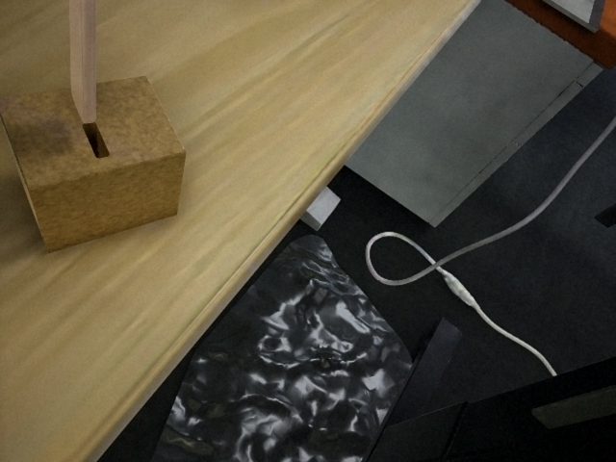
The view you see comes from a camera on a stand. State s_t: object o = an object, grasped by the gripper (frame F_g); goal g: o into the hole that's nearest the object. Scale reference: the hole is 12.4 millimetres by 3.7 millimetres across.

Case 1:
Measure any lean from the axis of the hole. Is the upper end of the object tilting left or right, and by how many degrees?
Right, 4 degrees

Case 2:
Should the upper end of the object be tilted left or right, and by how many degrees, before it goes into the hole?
Left, 4 degrees

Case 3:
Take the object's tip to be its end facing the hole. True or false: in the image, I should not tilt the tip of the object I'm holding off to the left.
True

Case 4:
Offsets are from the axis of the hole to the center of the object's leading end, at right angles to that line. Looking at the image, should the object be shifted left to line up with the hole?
No

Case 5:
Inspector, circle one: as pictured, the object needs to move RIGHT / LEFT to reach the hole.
Right

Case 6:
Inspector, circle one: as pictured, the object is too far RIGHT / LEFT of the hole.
Left

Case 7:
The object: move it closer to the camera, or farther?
Closer

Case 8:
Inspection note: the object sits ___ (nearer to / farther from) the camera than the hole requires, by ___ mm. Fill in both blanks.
Farther from, 2.4 mm

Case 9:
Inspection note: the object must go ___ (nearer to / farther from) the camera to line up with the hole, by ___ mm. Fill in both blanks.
Nearer to, 2.4 mm
